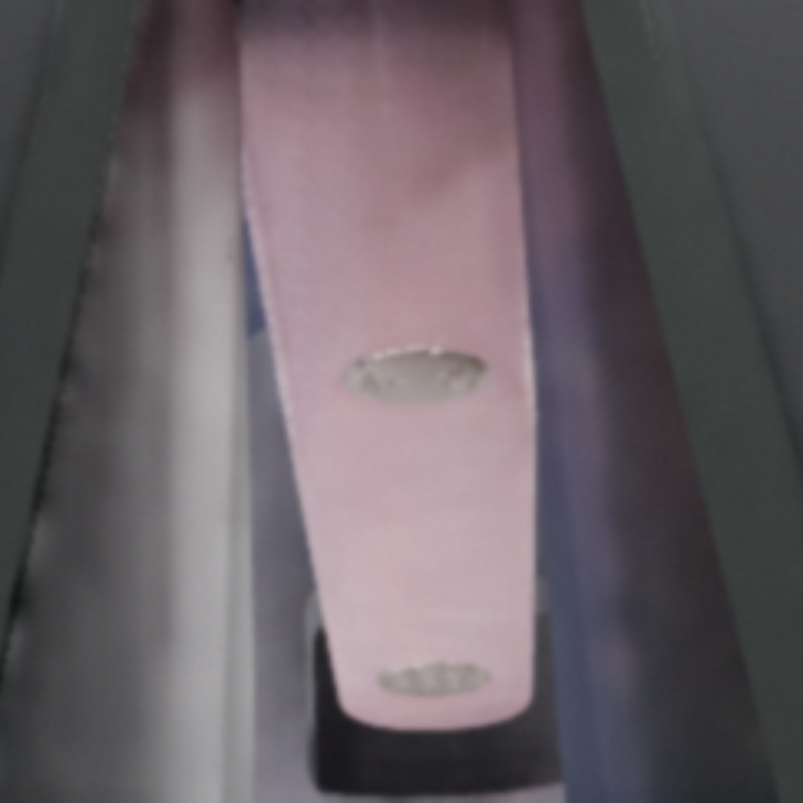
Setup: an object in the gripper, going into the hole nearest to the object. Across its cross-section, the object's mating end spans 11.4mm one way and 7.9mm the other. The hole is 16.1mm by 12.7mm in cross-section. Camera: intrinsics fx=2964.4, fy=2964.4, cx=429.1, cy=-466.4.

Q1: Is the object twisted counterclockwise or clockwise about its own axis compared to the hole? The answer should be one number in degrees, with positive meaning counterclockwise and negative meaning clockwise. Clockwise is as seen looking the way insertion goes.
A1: -1
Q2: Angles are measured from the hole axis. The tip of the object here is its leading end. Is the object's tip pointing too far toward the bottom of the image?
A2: Yes
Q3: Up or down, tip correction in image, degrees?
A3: Up 7°
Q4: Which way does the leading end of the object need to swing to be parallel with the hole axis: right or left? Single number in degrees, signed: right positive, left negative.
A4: -1
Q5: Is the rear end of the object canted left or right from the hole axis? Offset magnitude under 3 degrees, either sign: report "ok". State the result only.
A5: ok
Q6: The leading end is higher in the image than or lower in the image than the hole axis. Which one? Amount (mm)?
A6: 0.7 mm higher
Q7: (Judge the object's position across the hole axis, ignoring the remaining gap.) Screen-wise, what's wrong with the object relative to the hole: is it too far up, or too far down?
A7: It's too far up on the screen.
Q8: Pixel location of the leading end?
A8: (436, 668)
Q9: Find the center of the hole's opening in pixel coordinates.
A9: (439, 683)
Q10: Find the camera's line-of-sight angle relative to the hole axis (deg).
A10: 8
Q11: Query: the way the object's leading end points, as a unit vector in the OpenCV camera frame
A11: [0.03, 0.59, 0.80]
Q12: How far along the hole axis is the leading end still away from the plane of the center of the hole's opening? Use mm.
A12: Hard to tell from nearly end-on: probably 0 to 8 mm. A look from the side would help.
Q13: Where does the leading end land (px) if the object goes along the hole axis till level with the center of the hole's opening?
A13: (436, 671)
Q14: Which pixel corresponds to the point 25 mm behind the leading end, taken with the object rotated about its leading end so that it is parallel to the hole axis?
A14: (435, 593)
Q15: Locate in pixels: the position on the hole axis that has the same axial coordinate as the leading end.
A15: (439, 681)
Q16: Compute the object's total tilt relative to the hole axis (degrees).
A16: 7
